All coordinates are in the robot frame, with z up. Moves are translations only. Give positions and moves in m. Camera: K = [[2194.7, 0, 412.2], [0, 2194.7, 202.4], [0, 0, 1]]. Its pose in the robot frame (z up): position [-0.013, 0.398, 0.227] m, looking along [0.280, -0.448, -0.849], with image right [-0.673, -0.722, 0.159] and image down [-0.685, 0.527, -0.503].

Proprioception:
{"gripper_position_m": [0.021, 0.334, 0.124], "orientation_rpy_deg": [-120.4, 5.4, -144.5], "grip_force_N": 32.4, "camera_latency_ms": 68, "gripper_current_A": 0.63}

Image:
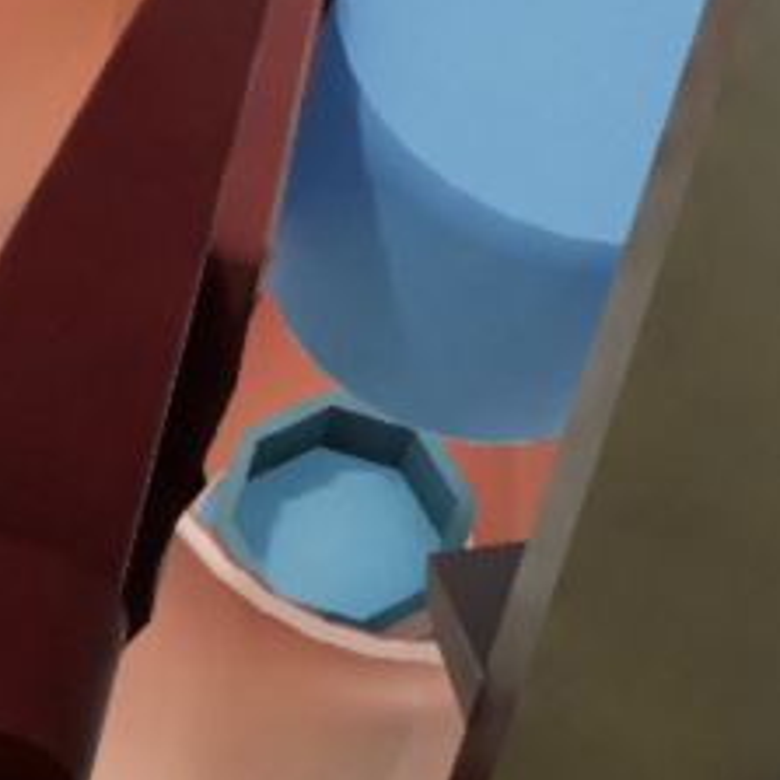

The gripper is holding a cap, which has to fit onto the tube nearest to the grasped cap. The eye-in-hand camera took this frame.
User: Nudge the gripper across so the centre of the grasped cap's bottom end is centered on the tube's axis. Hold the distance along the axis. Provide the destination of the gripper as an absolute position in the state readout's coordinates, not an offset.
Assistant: [0.024, 0.333, 0.124]

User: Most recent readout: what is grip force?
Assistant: 32.4 N

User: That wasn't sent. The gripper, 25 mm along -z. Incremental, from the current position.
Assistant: [0.000, 0.000, -0.025]
